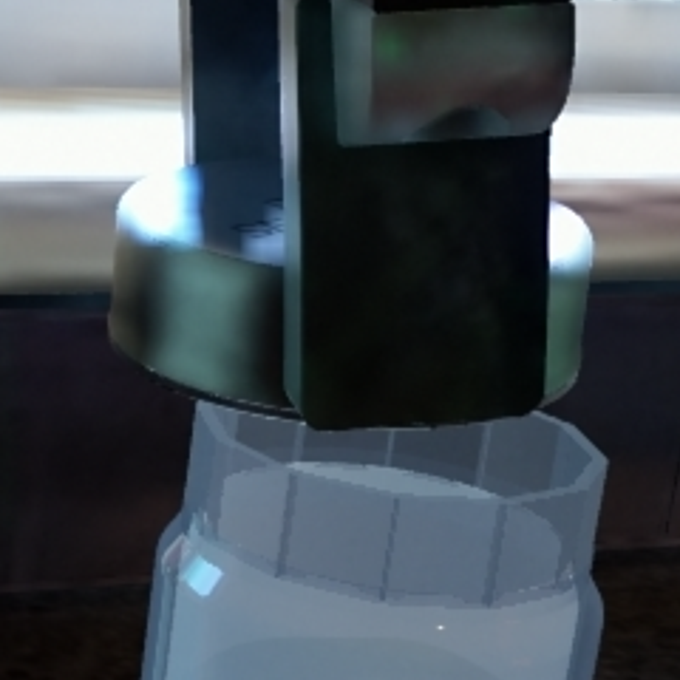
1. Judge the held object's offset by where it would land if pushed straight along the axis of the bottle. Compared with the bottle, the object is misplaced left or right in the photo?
Left
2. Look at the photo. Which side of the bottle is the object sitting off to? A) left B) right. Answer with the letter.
A
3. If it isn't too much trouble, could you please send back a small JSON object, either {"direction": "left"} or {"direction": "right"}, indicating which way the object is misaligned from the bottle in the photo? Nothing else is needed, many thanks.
{"direction": "left"}
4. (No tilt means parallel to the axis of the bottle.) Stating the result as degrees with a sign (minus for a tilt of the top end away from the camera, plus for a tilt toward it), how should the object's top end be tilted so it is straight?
-2°
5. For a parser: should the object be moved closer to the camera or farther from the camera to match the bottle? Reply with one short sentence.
It should be moved closer to the camera.
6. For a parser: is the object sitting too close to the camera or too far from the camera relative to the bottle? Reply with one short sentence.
It is too far from the camera.
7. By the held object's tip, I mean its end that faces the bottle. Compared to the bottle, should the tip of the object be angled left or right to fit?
Left.
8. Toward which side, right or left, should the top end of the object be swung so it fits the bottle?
right
